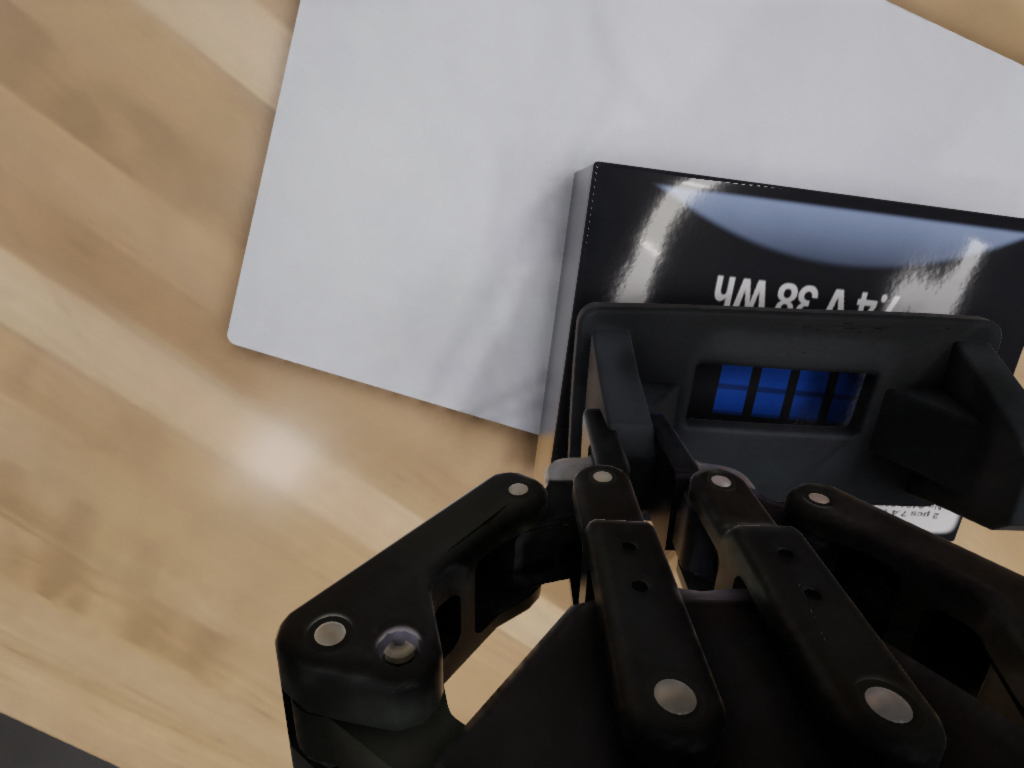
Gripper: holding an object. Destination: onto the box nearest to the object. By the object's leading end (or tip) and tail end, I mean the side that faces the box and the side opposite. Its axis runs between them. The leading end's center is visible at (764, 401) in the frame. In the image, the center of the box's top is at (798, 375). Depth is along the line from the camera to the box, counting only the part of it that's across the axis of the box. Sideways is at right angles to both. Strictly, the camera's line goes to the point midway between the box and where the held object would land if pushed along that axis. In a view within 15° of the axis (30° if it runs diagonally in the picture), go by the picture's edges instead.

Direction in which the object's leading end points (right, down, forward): [0.01, -0.37, 0.93]
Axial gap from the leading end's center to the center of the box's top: 11.4 mm
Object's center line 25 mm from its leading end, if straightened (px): (805, 425)
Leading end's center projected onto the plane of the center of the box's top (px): (749, 392)
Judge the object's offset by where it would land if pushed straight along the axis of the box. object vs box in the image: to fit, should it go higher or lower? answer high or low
high
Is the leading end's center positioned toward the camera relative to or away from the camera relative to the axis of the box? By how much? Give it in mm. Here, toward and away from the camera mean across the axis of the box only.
13.5 mm toward
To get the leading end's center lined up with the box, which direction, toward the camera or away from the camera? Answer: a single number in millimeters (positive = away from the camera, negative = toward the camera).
13.5
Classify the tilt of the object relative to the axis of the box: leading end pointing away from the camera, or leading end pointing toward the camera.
Away
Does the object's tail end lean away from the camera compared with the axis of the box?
No
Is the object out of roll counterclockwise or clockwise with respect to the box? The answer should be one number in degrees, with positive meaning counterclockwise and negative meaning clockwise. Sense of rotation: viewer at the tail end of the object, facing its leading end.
5
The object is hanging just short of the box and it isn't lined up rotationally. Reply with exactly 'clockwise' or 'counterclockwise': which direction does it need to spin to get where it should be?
clockwise
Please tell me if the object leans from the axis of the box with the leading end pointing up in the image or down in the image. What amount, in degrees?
8° up
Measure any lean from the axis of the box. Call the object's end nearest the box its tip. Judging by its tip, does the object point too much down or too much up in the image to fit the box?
up
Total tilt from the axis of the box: 8°
